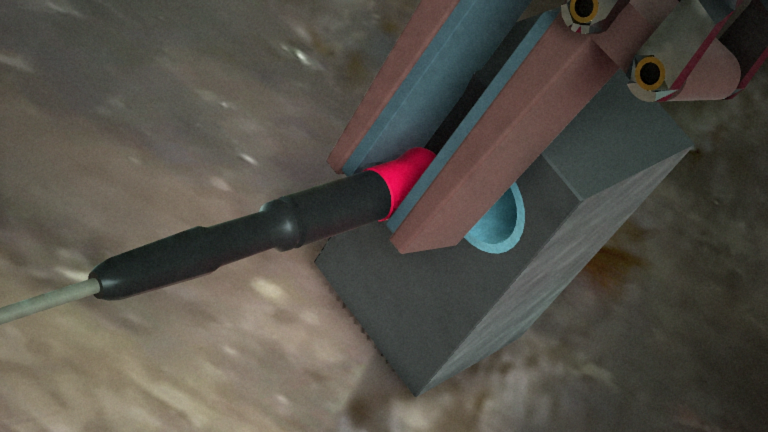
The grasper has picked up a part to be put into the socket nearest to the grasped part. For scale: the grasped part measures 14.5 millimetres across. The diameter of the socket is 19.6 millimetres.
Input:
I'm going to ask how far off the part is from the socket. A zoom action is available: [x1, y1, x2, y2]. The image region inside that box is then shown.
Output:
[220, 0, 620, 400]
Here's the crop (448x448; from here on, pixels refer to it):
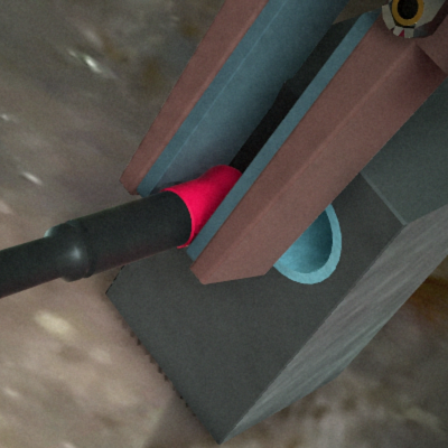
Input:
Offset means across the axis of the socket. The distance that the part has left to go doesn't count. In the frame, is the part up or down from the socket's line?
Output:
It's up from the line in the frame.
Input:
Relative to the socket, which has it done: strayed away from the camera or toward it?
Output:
away
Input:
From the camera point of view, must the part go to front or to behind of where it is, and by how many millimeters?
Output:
To front, 4.0 mm
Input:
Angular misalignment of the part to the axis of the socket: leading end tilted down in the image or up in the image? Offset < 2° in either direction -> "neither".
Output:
down
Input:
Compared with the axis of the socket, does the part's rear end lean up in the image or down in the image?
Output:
up
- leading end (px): x=231, y=199
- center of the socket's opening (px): x=294, y=226
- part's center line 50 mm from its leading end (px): x=29, y=264
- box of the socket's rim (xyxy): [258, 179, 332, 273]
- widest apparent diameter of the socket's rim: 99 px
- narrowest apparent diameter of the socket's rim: 67 px
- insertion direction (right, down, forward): [0.71, -0.32, 0.63]
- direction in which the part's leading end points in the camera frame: [0.74, -0.25, 0.63]
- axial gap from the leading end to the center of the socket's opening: 8.6 mm
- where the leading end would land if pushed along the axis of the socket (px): x=261, y=186
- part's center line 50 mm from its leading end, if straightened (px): x=37, y=284
